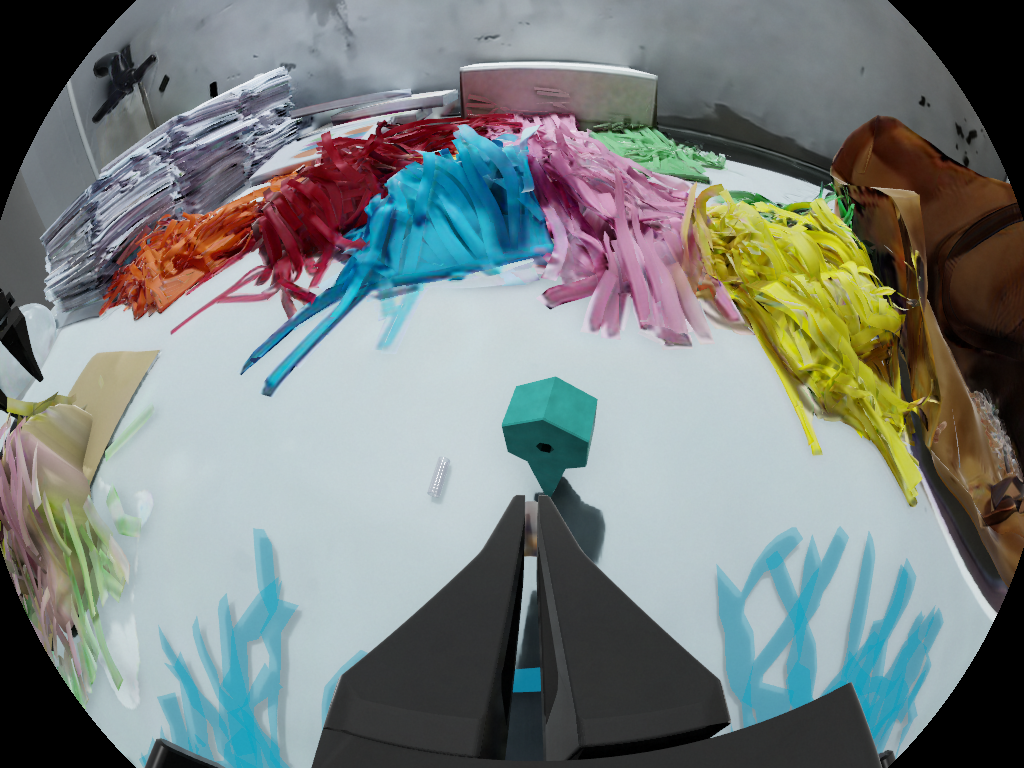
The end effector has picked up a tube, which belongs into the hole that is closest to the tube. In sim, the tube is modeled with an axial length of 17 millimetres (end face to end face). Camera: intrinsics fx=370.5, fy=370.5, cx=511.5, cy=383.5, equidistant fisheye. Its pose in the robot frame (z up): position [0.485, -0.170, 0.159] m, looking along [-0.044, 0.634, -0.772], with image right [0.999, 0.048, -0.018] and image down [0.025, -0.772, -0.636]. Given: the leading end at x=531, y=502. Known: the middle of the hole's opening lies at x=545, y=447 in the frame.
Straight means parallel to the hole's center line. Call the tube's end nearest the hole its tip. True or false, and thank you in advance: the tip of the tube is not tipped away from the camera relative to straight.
True
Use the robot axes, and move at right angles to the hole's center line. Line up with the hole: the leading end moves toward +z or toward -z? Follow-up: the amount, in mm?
+z, 7 mm
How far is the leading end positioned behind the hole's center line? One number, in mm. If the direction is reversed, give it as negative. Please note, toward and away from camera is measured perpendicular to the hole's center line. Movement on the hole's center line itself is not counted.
7
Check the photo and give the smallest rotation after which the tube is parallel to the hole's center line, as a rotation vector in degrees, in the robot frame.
[-9, 2, -14]
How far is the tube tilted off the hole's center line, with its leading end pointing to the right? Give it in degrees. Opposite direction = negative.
-14.7
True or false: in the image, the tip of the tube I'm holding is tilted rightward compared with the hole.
False
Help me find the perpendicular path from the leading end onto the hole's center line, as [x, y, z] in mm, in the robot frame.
[-0.3, 0.1, 6.8]
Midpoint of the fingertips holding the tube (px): x=531, y=510
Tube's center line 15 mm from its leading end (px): x=530, y=550
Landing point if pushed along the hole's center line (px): x=544, y=458
